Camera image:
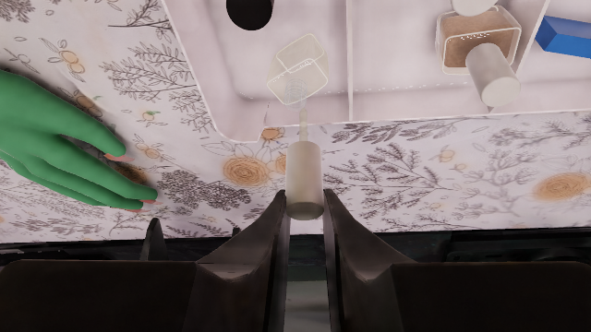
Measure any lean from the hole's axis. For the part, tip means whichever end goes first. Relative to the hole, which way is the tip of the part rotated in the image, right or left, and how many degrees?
Left, 4 degrees

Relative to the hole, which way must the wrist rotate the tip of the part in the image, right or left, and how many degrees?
Right, 4 degrees

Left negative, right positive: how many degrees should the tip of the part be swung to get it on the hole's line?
4°

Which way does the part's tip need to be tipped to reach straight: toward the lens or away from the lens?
Away from the lens, by 3°.

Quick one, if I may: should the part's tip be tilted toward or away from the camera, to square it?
Away

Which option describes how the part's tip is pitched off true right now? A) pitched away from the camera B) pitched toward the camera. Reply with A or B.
B

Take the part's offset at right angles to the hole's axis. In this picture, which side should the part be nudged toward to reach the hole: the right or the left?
It should be nudged toward the left.

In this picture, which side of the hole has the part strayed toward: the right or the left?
It has strayed toward the right.

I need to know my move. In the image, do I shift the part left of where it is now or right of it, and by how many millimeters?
Left of it, 4.4 mm
